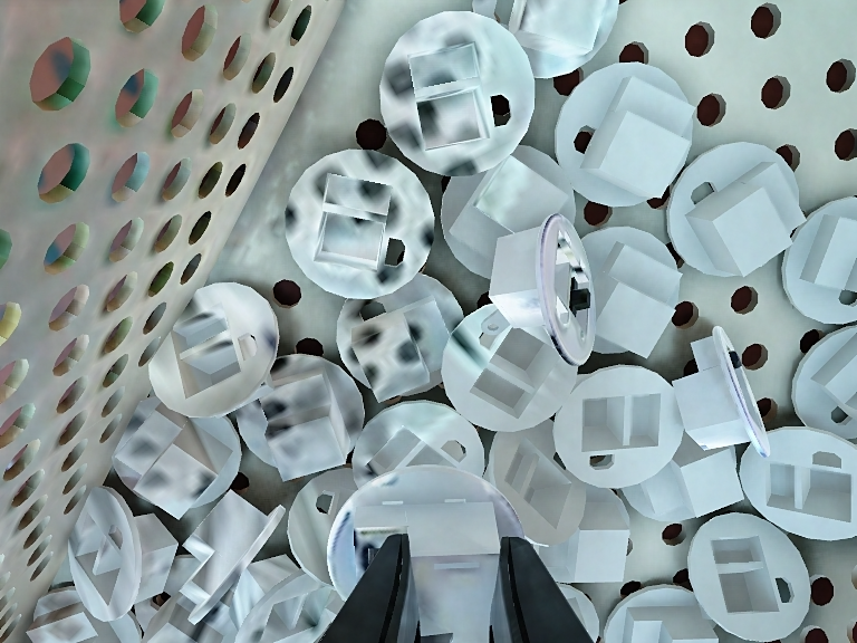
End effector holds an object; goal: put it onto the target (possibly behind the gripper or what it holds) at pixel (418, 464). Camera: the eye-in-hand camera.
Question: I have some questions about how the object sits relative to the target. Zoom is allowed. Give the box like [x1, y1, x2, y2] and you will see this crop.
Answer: [170, 173, 640, 643]
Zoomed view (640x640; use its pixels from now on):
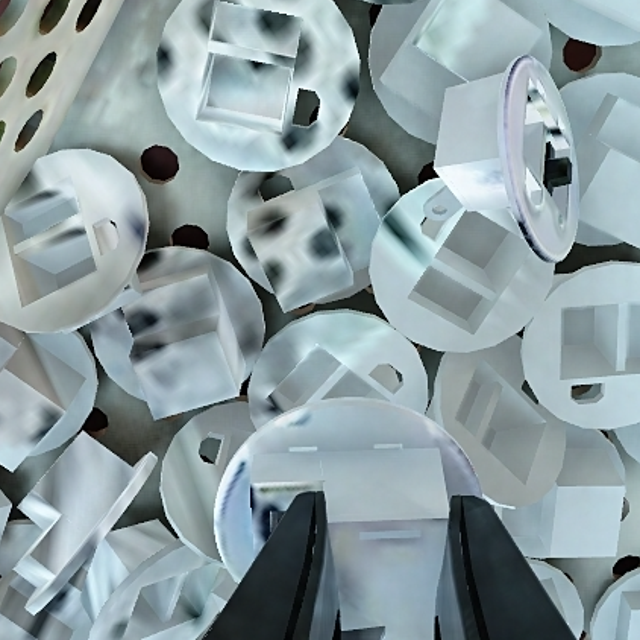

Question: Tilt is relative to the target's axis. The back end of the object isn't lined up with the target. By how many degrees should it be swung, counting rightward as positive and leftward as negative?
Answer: +2°

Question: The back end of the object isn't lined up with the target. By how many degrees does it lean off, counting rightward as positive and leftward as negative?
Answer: -2°

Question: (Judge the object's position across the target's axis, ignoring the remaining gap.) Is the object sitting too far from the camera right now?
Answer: No

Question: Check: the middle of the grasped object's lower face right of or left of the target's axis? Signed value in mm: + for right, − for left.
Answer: 0

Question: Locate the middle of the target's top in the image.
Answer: [338, 396]

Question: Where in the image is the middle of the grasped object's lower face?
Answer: [349, 509]

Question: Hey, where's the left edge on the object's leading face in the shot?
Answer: [218, 521]

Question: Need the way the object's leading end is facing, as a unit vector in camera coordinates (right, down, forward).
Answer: [-0.03, -0.27, 0.96]

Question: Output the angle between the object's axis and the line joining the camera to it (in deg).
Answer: 36°

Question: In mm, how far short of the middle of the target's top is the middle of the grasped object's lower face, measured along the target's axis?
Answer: 47 mm

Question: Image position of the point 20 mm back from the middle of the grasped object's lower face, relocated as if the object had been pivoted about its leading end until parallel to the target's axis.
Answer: [360, 629]

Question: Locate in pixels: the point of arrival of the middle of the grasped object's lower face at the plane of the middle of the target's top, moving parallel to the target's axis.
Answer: [333, 347]
